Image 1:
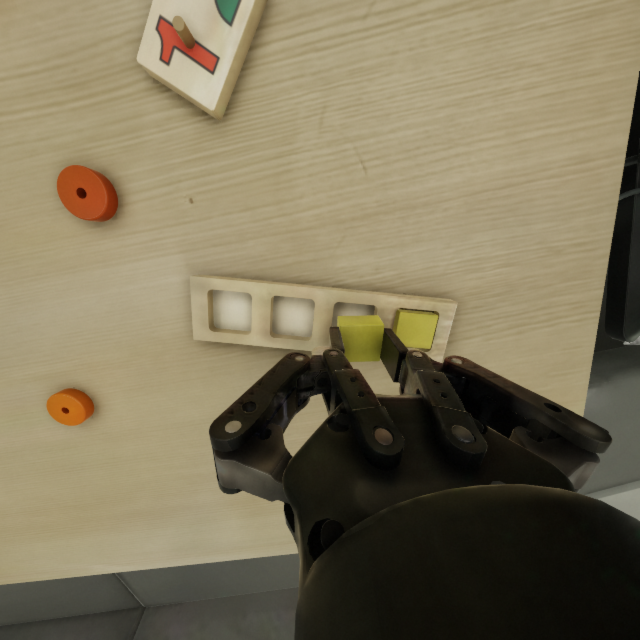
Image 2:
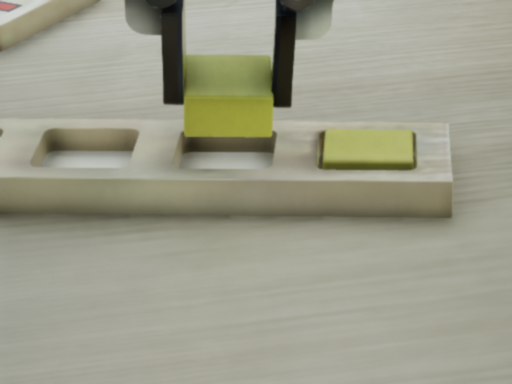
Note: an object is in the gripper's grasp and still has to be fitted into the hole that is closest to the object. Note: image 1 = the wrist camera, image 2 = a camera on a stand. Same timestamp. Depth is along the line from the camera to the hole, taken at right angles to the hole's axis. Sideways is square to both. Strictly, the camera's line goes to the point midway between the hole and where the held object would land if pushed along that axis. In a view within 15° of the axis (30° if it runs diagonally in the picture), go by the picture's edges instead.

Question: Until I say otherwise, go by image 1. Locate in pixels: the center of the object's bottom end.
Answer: (356, 333)
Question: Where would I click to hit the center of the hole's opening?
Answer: (353, 324)
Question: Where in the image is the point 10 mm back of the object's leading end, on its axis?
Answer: (359, 339)
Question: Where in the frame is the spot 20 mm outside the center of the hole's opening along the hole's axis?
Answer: (356, 332)
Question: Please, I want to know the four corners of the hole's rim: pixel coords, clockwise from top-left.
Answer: (334, 301), (378, 305), (371, 347), (329, 343)
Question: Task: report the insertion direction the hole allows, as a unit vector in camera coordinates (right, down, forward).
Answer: [0.01, -0.28, 0.96]
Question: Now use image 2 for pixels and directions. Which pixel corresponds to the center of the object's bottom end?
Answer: (227, 115)
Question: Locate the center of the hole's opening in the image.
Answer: (225, 148)
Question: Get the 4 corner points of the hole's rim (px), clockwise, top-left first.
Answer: (181, 128), (277, 129), (271, 169), (170, 168)
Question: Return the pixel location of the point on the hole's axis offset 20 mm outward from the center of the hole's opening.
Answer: (223, 96)
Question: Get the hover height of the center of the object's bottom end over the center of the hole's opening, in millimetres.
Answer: 14
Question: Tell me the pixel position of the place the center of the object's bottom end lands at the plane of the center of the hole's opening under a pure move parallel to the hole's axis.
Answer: (228, 151)
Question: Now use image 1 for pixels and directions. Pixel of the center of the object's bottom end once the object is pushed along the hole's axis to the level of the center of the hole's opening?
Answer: (354, 327)
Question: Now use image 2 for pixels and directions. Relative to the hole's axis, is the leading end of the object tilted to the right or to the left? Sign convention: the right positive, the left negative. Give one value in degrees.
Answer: -2.5
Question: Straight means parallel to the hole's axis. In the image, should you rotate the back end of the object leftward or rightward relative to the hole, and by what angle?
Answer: Leftward, 2.5°
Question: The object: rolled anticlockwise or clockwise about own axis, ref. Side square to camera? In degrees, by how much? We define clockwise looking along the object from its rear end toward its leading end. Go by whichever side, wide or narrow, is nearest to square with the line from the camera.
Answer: 1.4° anticlockwise
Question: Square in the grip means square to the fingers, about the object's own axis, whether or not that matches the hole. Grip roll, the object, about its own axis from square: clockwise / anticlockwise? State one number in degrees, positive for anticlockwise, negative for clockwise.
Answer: 2.3
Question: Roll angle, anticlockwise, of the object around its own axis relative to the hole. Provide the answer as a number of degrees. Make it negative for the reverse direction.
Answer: 5.9
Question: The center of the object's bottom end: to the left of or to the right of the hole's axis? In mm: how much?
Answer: 1 mm right
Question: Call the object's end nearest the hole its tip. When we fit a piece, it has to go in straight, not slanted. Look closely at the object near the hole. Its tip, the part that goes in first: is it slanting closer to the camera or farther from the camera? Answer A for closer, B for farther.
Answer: B
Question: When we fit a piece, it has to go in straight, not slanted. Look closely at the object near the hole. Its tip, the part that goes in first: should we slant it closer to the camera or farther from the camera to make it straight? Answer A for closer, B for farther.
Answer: A
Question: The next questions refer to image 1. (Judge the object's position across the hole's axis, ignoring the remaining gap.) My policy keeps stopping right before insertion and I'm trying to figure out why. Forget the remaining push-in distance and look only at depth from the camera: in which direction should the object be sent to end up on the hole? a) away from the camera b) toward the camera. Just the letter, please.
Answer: b
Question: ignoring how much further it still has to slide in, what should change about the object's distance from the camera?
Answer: make it closer
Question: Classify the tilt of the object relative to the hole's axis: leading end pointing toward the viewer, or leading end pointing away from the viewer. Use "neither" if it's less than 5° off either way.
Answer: Toward
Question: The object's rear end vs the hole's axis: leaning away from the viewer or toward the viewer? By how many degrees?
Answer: 9.1° away
